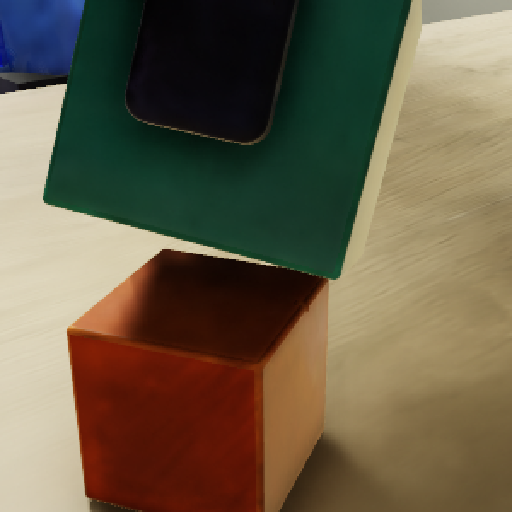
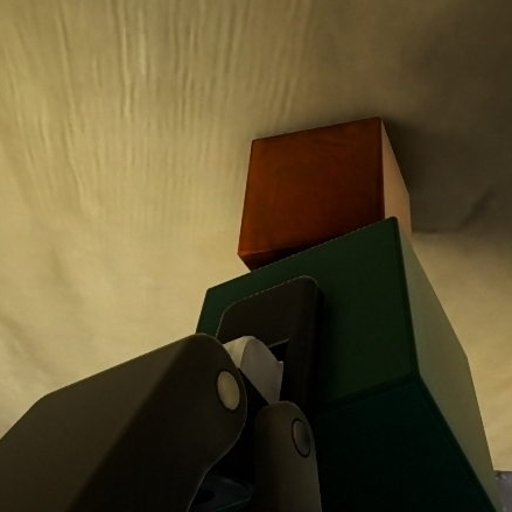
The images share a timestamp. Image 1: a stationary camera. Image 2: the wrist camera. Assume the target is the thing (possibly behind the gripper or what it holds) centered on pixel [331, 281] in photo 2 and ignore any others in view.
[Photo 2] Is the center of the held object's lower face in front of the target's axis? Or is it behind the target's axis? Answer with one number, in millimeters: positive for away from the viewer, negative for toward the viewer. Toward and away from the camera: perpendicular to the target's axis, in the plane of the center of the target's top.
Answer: -2
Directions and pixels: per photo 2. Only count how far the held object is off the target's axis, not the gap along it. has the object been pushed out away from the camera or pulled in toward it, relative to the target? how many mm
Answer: pulled in toward the camera, 2 mm
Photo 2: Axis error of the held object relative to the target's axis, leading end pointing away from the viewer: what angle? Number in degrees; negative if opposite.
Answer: 23
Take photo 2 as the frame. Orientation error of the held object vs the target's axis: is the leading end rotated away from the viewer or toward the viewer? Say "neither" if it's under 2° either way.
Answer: away
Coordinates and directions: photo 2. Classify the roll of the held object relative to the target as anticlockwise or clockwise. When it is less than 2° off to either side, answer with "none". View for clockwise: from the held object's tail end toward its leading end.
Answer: anticlockwise
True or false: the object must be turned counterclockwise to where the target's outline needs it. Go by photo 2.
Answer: False
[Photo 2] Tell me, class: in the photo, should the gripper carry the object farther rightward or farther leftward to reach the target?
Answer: It should carry it farther leftward.
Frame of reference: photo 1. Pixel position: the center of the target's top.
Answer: [205, 297]
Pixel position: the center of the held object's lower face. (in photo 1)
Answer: [222, 234]
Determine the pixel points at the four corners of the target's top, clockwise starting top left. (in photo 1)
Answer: [60, 327], [162, 245], [331, 271], [261, 365]
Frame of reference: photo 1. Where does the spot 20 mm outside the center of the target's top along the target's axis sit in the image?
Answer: [200, 201]
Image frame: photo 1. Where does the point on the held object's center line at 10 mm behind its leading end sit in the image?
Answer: [234, 182]
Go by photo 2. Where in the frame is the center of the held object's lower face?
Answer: [342, 324]
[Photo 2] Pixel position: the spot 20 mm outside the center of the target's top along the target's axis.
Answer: [329, 352]
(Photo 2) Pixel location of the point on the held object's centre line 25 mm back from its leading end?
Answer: [342, 400]
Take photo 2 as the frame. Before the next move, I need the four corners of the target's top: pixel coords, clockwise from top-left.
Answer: [234, 255], [385, 232], [417, 305], [288, 322]
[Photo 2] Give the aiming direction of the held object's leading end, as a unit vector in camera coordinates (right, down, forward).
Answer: [-0.04, -0.48, 0.87]
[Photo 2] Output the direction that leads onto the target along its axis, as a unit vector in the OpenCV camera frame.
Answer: [-0.01, -0.78, 0.62]
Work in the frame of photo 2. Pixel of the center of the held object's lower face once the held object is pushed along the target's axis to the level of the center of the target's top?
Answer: [343, 277]
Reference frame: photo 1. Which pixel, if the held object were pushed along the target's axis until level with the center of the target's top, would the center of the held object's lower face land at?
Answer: [225, 298]
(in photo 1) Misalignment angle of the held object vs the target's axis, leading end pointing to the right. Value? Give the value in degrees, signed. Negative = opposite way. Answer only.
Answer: -16
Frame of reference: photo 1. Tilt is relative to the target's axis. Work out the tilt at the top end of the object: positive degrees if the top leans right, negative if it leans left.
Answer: +16°
